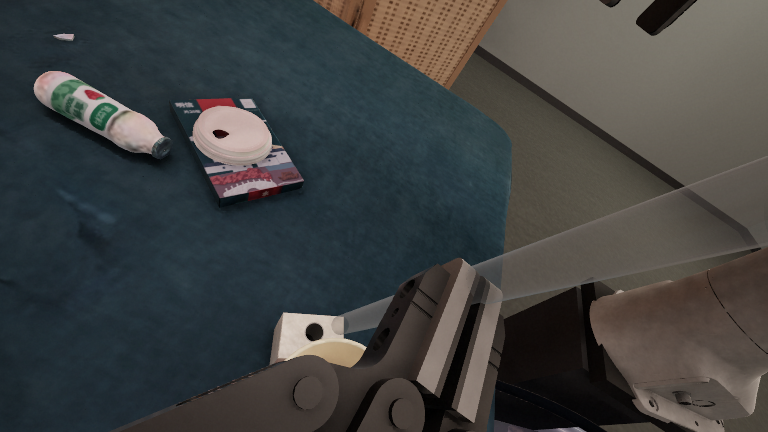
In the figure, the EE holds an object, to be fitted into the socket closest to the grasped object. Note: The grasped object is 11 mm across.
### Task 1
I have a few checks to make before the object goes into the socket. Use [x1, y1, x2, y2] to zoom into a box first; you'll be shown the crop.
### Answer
[270, 290, 400, 420]
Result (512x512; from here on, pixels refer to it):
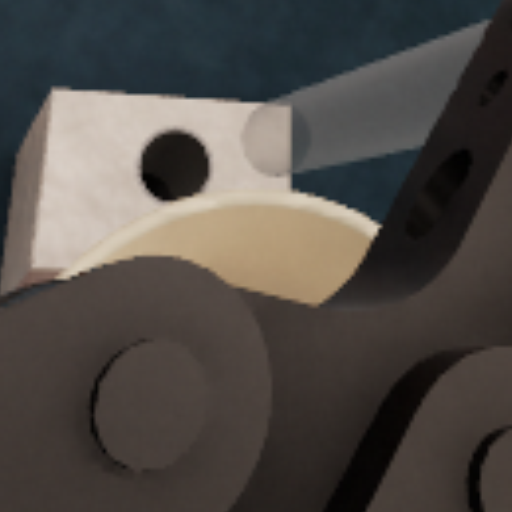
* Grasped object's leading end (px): (276, 138)
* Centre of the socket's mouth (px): (175, 166)
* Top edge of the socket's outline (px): (179, 131)
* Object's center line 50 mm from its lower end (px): (409, 99)
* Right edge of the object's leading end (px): (310, 143)
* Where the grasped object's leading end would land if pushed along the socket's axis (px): (165, 246)

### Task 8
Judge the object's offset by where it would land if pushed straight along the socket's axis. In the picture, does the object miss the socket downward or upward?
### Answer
It misses downward in the picture.

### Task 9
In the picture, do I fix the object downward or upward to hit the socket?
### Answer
Fix it upward in the picture.

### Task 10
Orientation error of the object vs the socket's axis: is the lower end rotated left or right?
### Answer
Left

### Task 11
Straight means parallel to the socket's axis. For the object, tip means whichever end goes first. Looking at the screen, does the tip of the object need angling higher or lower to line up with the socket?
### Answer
Lower

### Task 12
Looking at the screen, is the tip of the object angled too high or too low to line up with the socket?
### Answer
Too high
